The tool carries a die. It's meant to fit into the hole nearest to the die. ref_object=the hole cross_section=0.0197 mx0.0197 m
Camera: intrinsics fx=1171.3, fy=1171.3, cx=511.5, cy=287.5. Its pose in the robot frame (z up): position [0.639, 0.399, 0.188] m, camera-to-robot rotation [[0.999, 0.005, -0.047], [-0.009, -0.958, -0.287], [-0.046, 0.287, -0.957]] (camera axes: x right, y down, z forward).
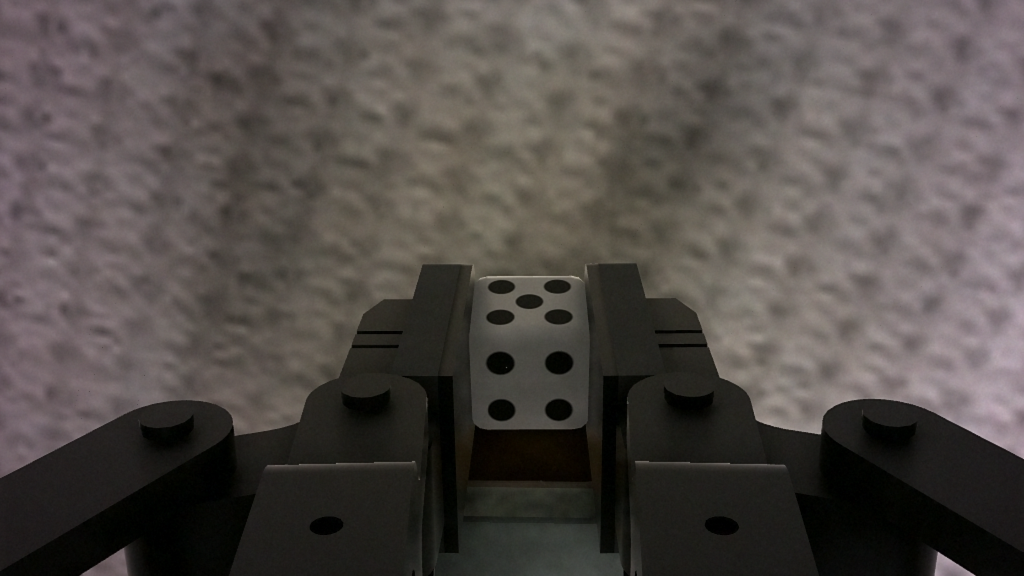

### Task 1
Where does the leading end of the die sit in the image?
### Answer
(530, 399)
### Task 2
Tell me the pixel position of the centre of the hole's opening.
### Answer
(528, 448)
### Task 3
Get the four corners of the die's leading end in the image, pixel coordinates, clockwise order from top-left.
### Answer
(476, 366), (584, 366), (589, 434), (471, 435)
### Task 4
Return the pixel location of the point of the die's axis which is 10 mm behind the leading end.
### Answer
(529, 338)
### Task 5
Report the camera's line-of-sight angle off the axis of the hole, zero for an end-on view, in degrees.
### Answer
65
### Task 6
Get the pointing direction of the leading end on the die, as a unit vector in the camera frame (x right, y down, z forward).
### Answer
[0.02, 0.85, 0.52]
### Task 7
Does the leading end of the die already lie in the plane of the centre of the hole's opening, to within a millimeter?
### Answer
no
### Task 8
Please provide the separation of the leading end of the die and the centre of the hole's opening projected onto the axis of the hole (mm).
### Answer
5
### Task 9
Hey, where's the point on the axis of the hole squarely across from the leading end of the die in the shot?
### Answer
(528, 411)
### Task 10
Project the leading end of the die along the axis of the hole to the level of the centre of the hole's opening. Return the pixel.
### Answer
(530, 435)
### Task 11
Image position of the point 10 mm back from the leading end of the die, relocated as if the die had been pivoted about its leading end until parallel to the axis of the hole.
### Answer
(529, 330)
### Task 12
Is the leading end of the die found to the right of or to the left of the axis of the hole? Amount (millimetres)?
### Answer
0 mm
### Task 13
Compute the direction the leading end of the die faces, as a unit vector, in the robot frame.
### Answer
[-0.01, -0.97, -0.25]
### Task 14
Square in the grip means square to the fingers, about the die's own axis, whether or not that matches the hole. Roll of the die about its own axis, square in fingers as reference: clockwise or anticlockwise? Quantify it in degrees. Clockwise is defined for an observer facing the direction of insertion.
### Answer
0°
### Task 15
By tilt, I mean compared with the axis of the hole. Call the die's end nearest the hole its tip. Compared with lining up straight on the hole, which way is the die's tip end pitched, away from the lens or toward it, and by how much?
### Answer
Away from the lens, 15°
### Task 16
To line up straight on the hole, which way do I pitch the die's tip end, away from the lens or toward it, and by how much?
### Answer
Toward the lens, 15°
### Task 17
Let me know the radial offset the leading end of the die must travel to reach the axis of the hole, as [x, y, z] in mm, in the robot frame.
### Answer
[-0.1, 0.0, 4.3]
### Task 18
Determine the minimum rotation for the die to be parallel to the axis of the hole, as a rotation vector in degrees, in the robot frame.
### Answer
[-15, 0, 0]
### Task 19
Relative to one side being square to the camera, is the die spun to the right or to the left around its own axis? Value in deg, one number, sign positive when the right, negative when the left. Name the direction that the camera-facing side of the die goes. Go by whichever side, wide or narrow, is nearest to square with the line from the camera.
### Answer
0
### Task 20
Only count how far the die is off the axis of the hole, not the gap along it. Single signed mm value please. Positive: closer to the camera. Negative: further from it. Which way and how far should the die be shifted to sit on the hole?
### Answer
4
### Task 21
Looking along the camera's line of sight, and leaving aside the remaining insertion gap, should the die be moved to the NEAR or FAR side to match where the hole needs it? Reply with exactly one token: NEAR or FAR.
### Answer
NEAR
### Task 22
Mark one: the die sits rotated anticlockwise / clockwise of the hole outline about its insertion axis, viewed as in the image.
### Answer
anticlockwise
